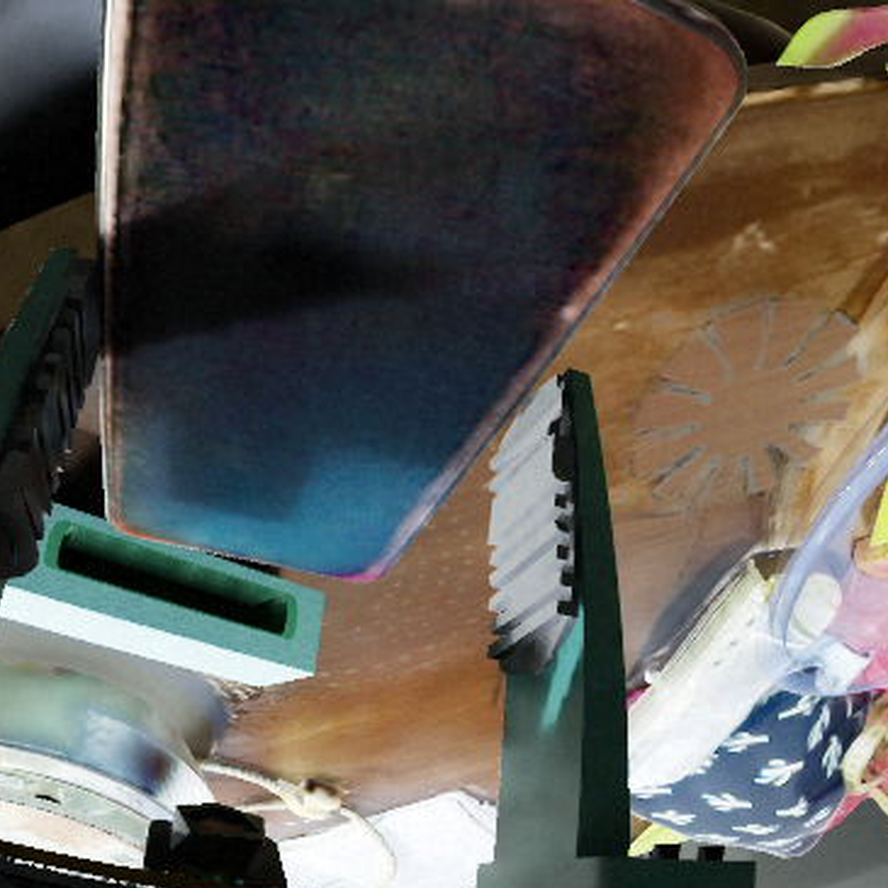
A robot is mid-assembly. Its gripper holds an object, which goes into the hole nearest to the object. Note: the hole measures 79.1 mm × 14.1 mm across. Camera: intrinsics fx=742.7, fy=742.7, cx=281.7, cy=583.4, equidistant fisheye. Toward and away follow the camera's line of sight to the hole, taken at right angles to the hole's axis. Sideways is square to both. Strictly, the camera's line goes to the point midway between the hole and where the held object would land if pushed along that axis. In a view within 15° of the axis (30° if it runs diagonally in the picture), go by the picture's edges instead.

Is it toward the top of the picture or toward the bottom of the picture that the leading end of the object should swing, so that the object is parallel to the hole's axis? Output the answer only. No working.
Up

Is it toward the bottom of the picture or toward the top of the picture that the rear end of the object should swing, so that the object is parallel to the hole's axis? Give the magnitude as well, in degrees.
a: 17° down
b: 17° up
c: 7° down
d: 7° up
a

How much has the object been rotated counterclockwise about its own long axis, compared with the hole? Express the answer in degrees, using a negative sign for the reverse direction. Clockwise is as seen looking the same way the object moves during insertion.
-1

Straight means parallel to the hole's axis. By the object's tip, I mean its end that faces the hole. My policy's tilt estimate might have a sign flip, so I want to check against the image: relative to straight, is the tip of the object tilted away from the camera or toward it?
The tip is tilted away from the camera.

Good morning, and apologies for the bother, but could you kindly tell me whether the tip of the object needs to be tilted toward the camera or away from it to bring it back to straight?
Toward
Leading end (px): [244, 548]
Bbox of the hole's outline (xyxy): [54, 523, 289, 636]
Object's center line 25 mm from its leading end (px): [259, 503]
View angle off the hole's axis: 26°
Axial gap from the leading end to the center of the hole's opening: 43 mm
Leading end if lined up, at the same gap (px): [243, 546]
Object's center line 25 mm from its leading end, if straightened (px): [294, 520]
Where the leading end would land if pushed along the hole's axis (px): [181, 583]
